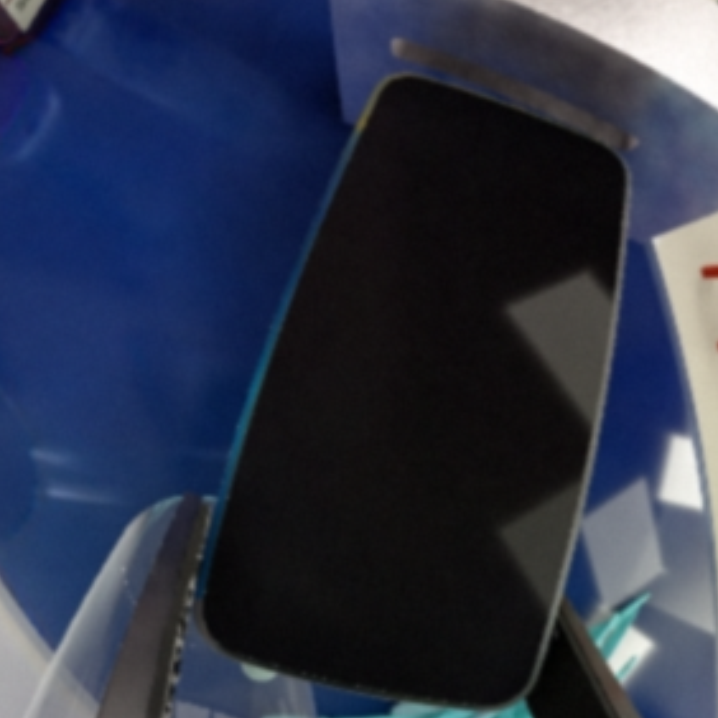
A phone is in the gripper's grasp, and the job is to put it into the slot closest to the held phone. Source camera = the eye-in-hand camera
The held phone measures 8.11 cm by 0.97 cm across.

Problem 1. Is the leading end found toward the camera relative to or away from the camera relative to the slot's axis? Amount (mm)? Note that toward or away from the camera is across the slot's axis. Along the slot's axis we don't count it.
away, 2.2 mm
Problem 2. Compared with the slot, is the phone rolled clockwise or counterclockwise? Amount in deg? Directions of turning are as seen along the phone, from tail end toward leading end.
counterclockwise, 1°
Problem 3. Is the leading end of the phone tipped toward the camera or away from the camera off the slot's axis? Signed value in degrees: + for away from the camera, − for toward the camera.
14
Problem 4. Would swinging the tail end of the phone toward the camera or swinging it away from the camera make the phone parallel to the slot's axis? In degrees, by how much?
away, 14°
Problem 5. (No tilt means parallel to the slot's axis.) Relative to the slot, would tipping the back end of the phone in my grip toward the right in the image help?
No
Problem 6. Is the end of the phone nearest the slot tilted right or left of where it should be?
left
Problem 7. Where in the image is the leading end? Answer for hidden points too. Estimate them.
(511, 112)
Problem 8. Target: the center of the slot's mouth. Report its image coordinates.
(517, 91)
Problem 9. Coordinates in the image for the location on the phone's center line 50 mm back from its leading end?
(476, 246)
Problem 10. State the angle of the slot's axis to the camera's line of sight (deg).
55°
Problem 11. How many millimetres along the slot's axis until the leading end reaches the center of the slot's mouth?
7.1 mm
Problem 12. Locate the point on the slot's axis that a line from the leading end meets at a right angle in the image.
(510, 108)
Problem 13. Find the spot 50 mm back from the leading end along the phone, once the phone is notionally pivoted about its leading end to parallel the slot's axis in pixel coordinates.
(457, 257)
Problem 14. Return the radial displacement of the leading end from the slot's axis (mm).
2.2 mm
